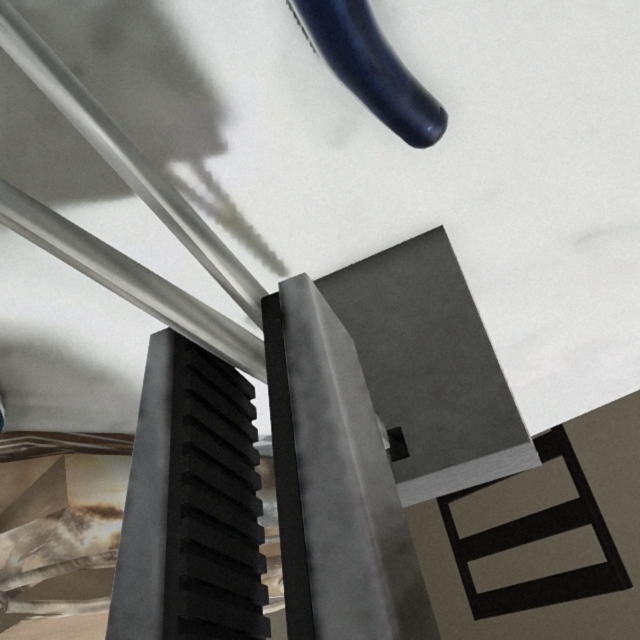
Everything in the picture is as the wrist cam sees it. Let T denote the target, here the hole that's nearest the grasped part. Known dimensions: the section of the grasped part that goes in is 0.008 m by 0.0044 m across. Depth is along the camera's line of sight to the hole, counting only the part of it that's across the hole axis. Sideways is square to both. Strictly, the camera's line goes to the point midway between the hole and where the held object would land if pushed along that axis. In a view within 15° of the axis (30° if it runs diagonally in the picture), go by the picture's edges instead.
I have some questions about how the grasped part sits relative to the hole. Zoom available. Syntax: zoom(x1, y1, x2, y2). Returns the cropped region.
zoom(360, 400, 460, 500)
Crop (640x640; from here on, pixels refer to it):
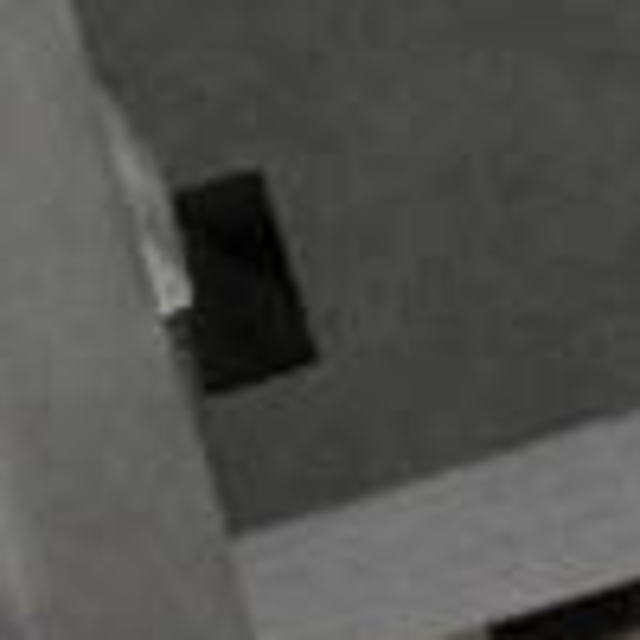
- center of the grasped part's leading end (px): [146, 241]
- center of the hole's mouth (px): [231, 281]
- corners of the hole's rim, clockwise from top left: [146, 202], [259, 163], [320, 363], [202, 402]
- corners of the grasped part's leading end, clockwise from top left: [96, 172], [156, 152], [196, 311], [135, 331]
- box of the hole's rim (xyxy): [146, 163, 320, 402]
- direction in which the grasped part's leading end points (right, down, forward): [0.41, 0.42, 0.81]
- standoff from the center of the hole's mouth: 11.9 mm
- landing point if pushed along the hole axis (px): [230, 292]
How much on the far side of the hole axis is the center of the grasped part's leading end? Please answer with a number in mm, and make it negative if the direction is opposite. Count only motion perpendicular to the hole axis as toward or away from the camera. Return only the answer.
-0.2
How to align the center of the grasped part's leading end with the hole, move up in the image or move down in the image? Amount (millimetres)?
0.4 mm up
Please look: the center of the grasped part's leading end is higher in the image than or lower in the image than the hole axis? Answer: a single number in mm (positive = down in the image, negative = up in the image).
0.4
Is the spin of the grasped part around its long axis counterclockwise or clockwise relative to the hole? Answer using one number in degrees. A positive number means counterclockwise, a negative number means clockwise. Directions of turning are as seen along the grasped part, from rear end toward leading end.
-1
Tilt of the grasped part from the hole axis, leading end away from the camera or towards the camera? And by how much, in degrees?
3° towards
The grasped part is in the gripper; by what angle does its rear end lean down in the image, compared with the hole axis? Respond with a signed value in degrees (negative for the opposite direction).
-3
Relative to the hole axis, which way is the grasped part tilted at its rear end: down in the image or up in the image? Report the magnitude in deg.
3° up
